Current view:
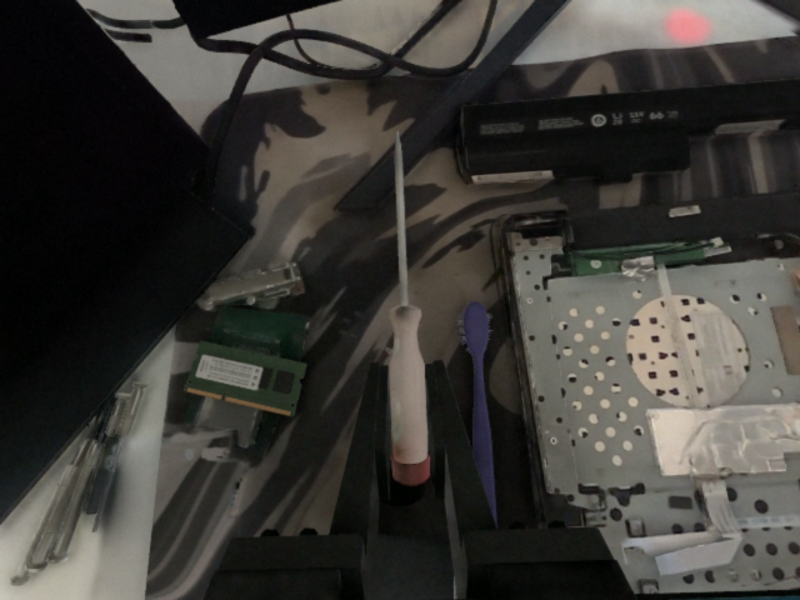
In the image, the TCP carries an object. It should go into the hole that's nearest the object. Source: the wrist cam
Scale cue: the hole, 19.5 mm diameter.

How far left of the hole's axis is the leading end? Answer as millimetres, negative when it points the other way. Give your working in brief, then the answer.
Leading end at (411, 477), hole at (400, 487)
Gap along the axis ≈ 0.7 mm
Pushed straight in, it lands at (411, 479)
Its miss has a component of 11.4 px right
Scale that way ≈ 2.56 px/mm
Offset = 11.4 / 2.56 = 4.5 mm
=> -4.5
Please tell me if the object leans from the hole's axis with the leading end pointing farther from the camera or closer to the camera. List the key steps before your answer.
Leading end at (411, 477)
50 mm back along its center line: (406, 352)
If it were straight, that would be at (409, 356)
The difference has a component of 5.0 px farther from the camera
At about 0.83 px/mm, that's 5.0 / 0.83 = 6.0 mm
Its rear end leans asin(6.0 / 50) = 7° that way, so its leading end points closer to the camera
=> closer
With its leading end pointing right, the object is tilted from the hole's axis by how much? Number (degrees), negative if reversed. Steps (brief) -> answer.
Leading end at (411, 477)
50 mm back along its center line: (406, 352)
If it were straight, that would be at (409, 356)
The difference has a component of 2.7 px left
At about 2.61 px/mm, that's 2.7 / 2.61 = 1.0 mm
Its rear end leans asin(1.0 / 50) = 1° that way, so its leading end points right
=> 1
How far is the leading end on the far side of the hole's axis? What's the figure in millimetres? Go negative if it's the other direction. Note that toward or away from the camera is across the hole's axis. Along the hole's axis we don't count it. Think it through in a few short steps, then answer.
Leading end at (411, 477), hole at (400, 487)
Gap along the axis ≈ 0.7 mm
Pushed straight in, it lands at (411, 479)
Its miss has a component of 8.4 px farther from the camera
Scale that way ≈ 1.71 px/mm
Offset = 8.4 / 1.71 = 4.9 mm
=> 4.9
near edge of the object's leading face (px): (411, 488)
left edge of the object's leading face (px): (392, 478)
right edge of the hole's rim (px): (425, 487)
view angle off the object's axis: 61°
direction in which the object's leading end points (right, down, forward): [0.04, 1.00, 0.05]
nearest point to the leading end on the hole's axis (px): (400, 486)
